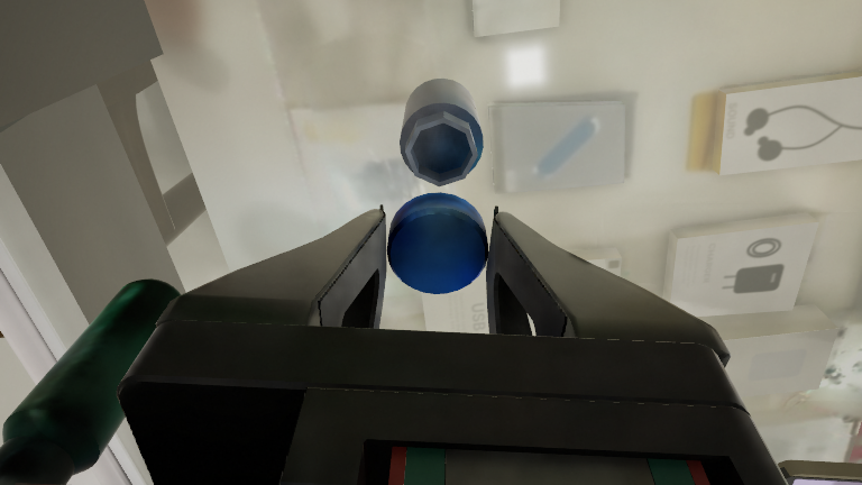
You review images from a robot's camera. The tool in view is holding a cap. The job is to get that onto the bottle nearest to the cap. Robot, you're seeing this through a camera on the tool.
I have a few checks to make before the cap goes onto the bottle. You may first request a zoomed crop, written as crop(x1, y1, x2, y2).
crop(300, 0, 600, 300)
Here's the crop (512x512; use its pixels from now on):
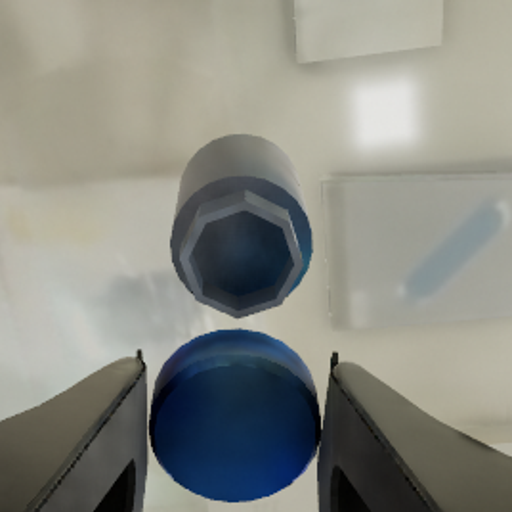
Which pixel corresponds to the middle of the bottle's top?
(241, 262)
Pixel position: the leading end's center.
(234, 403)
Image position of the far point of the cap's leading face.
(235, 472)
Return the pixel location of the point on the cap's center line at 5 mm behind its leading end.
(234, 419)
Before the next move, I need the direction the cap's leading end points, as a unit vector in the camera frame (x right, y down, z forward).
[0.00, -0.51, 0.86]
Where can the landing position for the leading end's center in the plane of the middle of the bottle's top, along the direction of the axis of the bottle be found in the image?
(234, 347)
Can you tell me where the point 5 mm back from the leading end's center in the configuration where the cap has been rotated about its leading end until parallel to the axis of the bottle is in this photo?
(234, 419)
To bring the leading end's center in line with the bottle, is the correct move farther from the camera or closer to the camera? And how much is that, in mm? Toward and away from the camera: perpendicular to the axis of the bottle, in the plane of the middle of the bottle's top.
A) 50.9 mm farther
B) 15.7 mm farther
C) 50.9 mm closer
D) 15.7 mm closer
D
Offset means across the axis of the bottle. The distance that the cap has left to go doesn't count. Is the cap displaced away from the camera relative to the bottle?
Yes
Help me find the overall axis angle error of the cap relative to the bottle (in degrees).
1 degree
